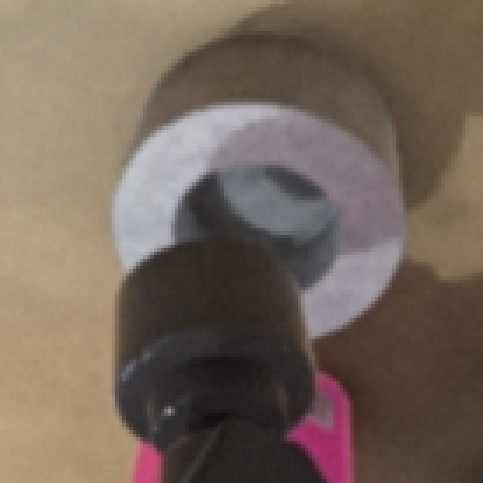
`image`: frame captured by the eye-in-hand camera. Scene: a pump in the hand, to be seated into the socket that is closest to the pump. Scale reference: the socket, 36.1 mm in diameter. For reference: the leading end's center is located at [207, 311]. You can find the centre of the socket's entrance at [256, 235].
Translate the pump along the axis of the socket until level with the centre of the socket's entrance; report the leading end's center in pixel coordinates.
[222, 225]
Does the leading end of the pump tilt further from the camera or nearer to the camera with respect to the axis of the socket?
nearer
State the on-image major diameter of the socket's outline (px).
169
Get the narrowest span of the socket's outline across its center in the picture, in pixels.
138
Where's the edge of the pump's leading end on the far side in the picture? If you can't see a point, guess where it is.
[199, 375]
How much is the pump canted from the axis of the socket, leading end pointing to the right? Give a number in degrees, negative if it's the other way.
-10
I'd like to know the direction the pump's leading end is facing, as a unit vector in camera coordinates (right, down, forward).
[-0.11, -0.59, 0.80]
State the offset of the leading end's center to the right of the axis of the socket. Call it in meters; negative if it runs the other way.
-0.0074
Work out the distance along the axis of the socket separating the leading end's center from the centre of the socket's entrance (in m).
0.0291
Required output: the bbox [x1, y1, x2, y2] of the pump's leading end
[114, 239, 300, 375]
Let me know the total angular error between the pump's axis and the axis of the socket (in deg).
10
